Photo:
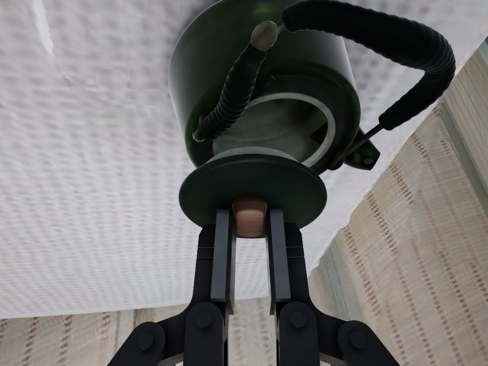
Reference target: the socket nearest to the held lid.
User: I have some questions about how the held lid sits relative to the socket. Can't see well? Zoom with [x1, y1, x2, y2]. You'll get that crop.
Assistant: [130, 20, 410, 300]
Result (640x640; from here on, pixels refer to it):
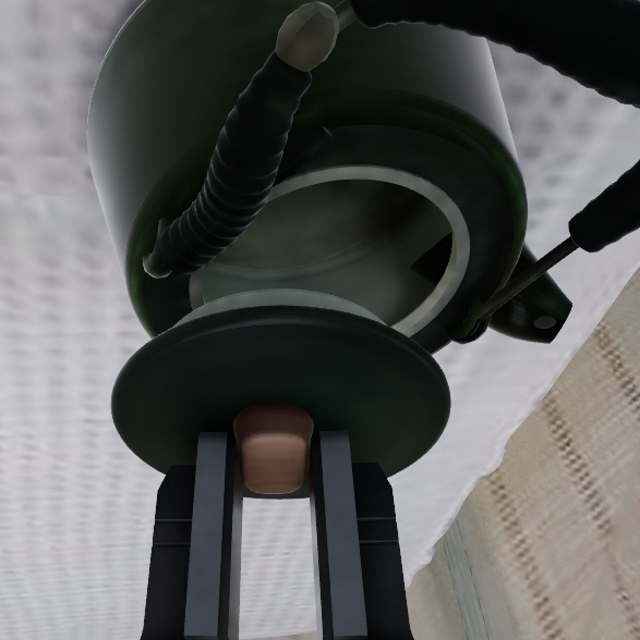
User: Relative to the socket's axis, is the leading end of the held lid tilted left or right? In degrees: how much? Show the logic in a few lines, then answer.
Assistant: Leading end at x=279, y=367
20 mm back along its center line: x=280, y=458
If it were straight, that would be at x=297, y=455
The difference has a component of 16.7 px left
At about 5.62 px/mm, that's 16.7 / 5.62 = 3.0 mm
Its rear end leans asin(3.0 / 20) = 9° that way, so its leading end points right
=> Right, 9°
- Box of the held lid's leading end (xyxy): [157, 284, 401, 431]
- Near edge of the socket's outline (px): x=312, y=184
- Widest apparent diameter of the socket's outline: 261 px
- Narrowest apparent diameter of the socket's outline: 175 px
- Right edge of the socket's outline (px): x=458, y=252
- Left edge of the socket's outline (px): x=206, y=313
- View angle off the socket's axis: 48°
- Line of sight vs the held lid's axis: 54°
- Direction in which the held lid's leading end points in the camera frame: [0.01, -0.81, 0.59]
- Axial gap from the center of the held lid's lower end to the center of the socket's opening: 20.1 mm
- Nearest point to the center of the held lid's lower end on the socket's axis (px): x=351, y=357
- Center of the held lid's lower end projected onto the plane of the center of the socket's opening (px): x=264, y=292
